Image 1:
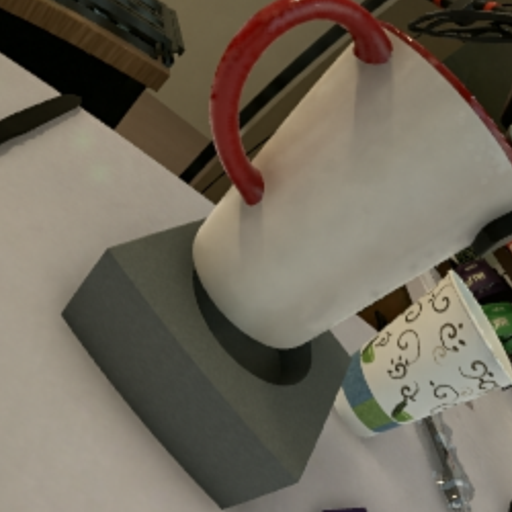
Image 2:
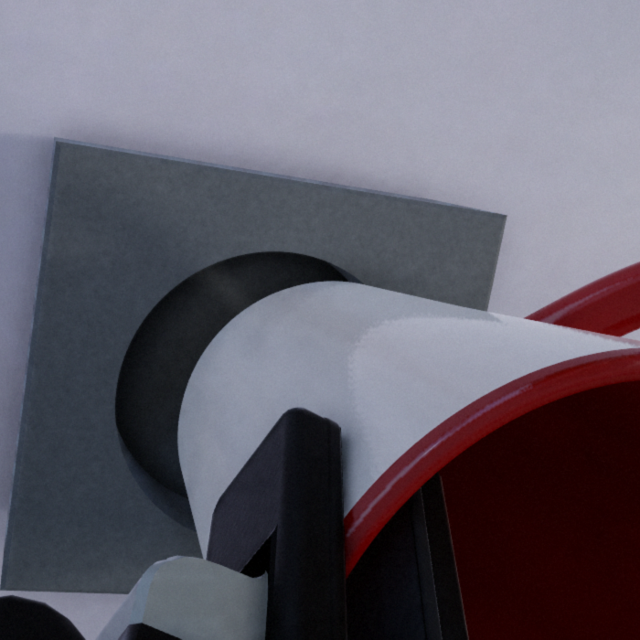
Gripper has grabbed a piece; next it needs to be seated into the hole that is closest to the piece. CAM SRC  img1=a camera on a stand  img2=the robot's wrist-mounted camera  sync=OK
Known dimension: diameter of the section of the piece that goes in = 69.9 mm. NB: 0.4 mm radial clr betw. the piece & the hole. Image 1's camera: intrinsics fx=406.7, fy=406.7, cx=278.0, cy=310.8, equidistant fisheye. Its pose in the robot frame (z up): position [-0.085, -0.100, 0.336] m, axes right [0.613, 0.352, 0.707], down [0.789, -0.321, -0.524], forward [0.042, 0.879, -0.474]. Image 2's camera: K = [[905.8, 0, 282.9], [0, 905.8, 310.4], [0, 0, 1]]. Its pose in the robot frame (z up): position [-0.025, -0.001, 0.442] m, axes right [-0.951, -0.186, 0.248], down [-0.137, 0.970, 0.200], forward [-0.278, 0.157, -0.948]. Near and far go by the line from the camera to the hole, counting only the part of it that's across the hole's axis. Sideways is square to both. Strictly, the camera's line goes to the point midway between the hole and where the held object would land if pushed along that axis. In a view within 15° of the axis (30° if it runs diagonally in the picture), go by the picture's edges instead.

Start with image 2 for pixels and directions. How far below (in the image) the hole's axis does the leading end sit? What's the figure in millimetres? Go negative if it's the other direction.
3.6
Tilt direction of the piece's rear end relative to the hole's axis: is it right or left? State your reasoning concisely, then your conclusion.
Leading end at [318, 421]
50 mm back along its center line: [408, 508]
If it were straight, that would be at [398, 510]
The difference has a component of 9.9 px right
At about 5.28 px/mm, that's 9.9 / 5.28 = 1.9 mm
Its rear end leans asin(1.9 / 50) = 2° that way, so its leading end points left
Answer: right
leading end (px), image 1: [253, 284]
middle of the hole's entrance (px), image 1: [257, 312]
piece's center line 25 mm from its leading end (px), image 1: [293, 248]
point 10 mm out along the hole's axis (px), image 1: [273, 300]
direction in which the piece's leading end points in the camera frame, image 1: [-0.68, 0.55, 0.48]
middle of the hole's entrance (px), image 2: [269, 402]
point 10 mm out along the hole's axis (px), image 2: [279, 415]
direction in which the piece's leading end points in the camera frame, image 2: [-0.28, -0.20, 0.94]
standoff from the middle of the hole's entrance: 6.1 mm
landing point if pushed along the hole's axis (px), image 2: [311, 413]
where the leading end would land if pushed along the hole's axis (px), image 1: [244, 291]
